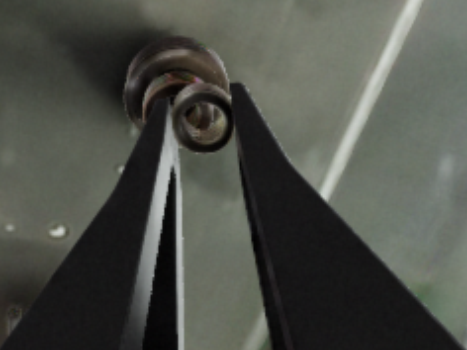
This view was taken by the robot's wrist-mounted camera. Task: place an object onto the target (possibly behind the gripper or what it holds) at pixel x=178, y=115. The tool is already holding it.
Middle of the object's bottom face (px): [203, 111]
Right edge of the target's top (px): [214, 112]
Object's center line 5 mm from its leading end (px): [202, 118]
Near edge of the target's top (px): [174, 82]
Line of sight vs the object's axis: 19°
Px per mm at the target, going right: 3.8
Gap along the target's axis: 2.2 mm
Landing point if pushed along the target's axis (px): [202, 107]
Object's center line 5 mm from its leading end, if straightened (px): [204, 121]
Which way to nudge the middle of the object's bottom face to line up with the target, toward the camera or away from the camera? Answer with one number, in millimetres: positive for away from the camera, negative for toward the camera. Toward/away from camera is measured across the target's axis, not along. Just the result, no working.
1.7
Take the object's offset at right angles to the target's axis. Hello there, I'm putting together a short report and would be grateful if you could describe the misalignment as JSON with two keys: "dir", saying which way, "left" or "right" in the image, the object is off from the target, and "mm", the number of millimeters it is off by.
{"dir": "right", "mm": 6.5}
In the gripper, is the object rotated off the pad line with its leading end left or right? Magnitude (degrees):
0°
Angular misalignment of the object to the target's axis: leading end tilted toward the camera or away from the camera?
Away
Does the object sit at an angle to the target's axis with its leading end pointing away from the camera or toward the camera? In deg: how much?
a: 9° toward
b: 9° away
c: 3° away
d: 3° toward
b
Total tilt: 10°
